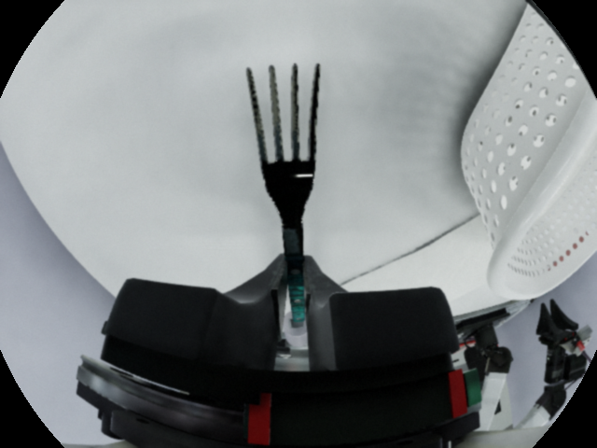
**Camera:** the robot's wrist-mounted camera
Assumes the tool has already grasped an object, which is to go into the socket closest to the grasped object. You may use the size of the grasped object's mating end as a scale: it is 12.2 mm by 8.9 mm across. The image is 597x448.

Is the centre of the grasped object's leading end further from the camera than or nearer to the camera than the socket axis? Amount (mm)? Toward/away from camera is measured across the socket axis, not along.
4 mm further
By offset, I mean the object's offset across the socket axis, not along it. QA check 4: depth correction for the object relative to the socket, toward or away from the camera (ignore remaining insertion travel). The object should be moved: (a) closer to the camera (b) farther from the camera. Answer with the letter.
a
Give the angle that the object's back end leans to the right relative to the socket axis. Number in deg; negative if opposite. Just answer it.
+1
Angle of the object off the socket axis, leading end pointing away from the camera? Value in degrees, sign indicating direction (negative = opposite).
+2
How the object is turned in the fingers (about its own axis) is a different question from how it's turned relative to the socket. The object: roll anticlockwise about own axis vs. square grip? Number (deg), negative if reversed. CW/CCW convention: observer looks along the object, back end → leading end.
+5
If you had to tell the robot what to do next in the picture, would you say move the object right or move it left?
I'd say move it left.
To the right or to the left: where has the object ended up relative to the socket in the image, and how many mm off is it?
To the right, 3 mm
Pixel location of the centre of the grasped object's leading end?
[298, 318]
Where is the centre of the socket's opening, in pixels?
[296, 322]
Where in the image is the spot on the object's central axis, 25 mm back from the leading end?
[298, 310]
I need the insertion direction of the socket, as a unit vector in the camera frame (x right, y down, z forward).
[0.04, 0.71, 0.70]
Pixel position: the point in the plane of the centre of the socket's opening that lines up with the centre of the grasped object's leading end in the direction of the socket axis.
[298, 319]
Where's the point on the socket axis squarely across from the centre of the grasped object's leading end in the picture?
[296, 322]
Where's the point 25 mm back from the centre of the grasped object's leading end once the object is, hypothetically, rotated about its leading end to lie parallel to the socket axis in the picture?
[297, 309]
